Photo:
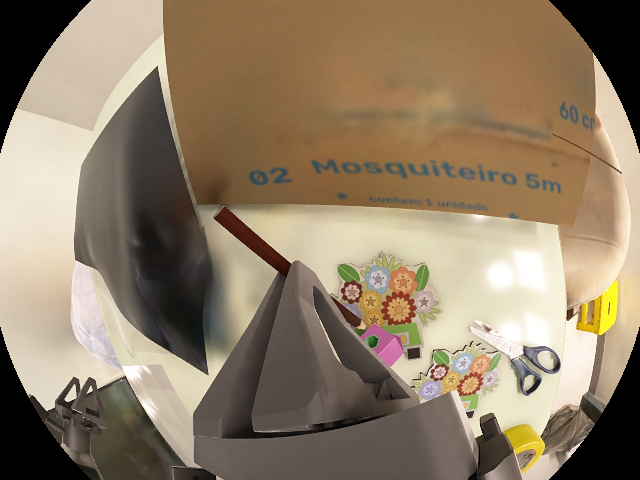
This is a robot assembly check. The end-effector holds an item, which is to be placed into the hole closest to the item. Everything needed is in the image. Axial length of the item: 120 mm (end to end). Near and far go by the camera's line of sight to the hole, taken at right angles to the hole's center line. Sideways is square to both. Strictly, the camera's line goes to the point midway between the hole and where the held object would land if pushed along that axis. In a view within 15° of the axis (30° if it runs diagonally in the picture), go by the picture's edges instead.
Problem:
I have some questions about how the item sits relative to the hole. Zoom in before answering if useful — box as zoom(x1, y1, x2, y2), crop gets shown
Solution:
zoom(320, 290, 420, 390)
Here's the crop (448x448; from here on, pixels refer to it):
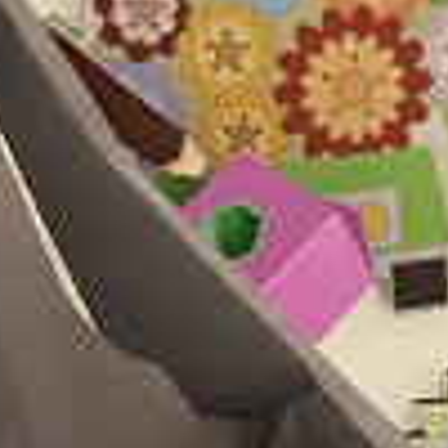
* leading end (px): (210, 178)
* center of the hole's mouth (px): (230, 233)
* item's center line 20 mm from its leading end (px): (144, 130)
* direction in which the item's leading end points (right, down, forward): [0.60, 0.61, 0.52]
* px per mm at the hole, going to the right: 5.9
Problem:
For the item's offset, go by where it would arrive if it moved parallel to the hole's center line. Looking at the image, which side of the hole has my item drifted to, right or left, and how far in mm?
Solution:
Right, 3 mm
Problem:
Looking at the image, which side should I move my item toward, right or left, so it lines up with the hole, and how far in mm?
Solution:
Left, 3 mm
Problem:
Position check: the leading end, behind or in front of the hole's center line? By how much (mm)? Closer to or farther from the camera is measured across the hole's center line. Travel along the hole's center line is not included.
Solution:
3 mm in front
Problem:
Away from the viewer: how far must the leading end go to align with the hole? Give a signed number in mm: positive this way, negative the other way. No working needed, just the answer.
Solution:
3
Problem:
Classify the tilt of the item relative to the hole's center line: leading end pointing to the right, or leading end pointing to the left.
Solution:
right
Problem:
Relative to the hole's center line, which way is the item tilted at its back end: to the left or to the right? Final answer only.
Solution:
left
